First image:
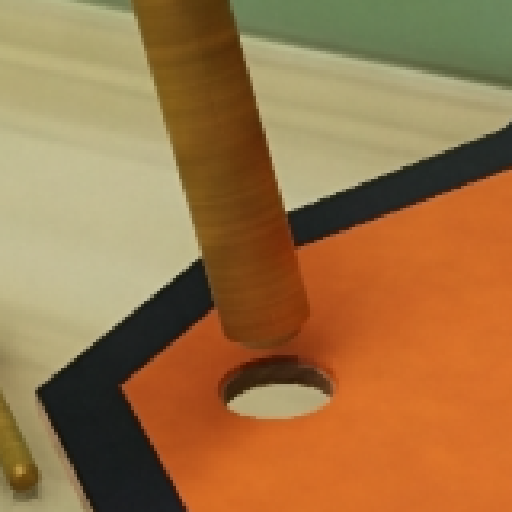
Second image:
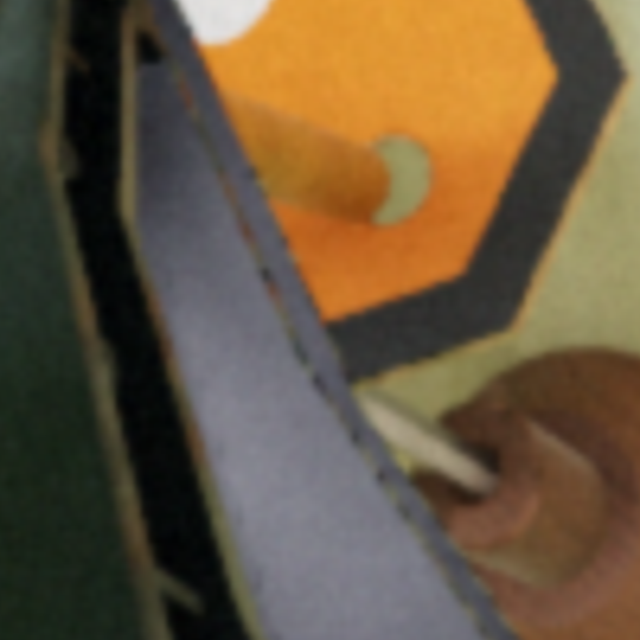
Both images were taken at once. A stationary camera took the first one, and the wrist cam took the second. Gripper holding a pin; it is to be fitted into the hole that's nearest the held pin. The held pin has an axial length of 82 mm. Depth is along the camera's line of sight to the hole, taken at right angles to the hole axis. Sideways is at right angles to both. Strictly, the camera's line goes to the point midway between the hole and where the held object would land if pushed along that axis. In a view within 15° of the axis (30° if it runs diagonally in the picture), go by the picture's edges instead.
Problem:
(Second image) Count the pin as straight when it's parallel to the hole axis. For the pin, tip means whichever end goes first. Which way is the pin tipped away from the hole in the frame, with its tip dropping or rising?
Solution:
rising
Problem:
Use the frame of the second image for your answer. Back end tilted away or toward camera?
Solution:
toward
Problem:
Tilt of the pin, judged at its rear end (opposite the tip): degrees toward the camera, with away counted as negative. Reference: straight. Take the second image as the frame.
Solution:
10°
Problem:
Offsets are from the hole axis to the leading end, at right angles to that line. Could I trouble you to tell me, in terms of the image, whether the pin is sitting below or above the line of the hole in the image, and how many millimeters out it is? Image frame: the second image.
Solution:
Below, 2.3 mm
